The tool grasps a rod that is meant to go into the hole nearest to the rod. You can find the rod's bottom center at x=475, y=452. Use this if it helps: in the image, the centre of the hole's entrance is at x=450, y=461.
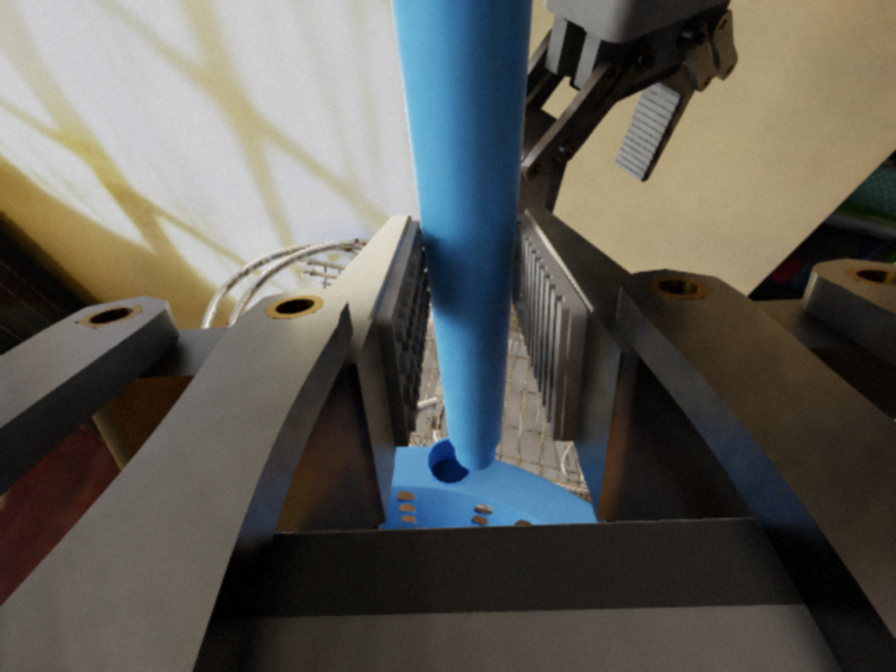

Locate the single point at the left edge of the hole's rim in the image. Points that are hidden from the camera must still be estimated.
x=429, y=457

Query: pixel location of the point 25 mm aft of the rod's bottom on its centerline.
x=474, y=423

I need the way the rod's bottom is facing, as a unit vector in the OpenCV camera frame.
[0.06, 0.64, 0.76]

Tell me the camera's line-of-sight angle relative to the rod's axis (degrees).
25 degrees

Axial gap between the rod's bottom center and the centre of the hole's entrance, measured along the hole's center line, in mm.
13.1 mm

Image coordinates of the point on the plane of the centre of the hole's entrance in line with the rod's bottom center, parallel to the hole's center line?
x=473, y=461

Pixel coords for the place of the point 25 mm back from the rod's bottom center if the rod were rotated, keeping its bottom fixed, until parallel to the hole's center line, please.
x=480, y=430

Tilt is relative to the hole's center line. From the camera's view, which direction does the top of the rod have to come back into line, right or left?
Right

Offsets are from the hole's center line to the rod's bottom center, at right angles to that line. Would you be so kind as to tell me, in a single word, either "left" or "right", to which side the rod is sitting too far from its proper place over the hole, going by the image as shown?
right

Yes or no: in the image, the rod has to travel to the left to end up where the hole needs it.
Yes

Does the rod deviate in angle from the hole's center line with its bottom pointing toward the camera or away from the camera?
toward

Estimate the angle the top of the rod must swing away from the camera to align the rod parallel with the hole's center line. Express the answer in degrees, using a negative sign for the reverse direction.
-6
